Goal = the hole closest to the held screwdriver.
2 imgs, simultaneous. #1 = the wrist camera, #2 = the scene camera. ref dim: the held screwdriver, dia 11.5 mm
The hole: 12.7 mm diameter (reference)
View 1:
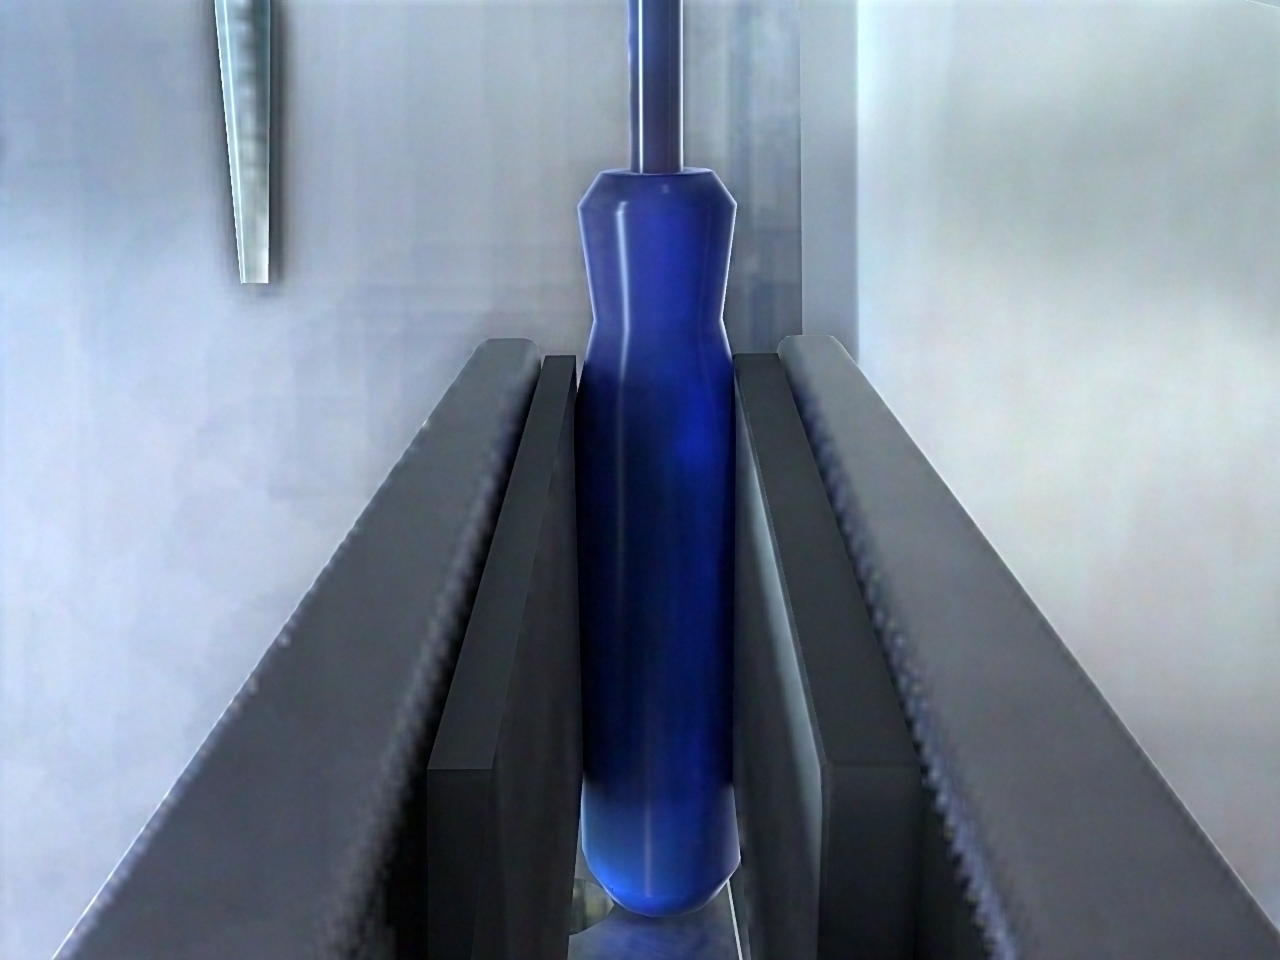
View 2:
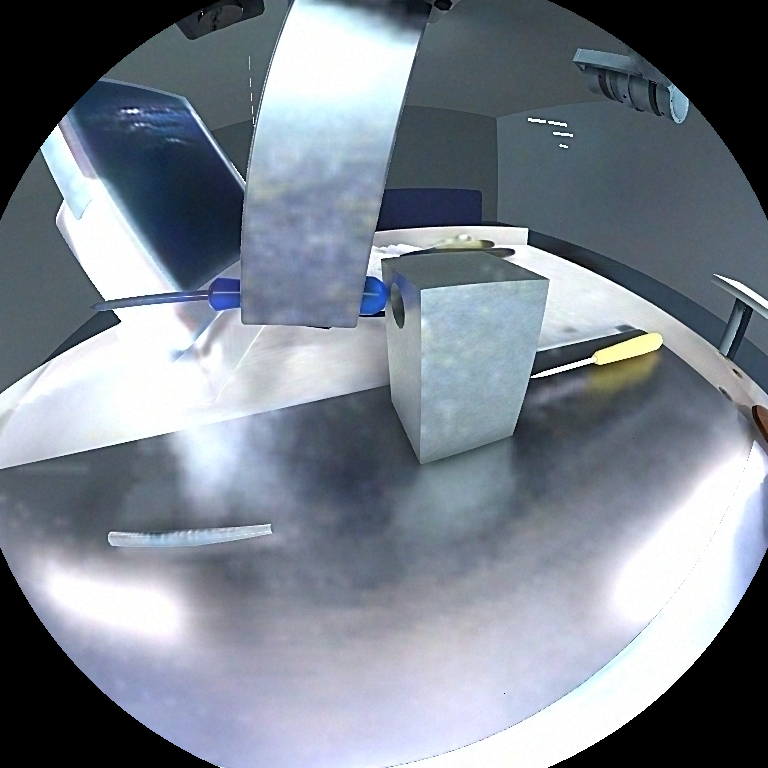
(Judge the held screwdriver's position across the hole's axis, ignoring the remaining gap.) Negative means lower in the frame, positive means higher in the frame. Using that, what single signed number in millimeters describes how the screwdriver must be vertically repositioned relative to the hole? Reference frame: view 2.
-3.3 mm

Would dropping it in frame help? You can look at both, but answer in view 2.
Yes

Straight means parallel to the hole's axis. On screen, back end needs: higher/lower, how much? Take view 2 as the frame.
Lower, 13°

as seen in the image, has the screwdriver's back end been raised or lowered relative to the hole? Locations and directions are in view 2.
it's been raised.

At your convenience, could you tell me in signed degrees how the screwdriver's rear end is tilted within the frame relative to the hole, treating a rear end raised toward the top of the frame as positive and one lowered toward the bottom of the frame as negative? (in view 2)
+13°

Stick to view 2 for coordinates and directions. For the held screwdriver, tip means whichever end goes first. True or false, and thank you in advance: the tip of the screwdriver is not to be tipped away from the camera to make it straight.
True

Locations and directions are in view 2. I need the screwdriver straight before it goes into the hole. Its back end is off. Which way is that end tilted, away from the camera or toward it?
Toward the camera.

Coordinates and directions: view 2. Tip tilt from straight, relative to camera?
5° away from the camera.

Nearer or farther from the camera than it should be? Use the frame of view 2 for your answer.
farther
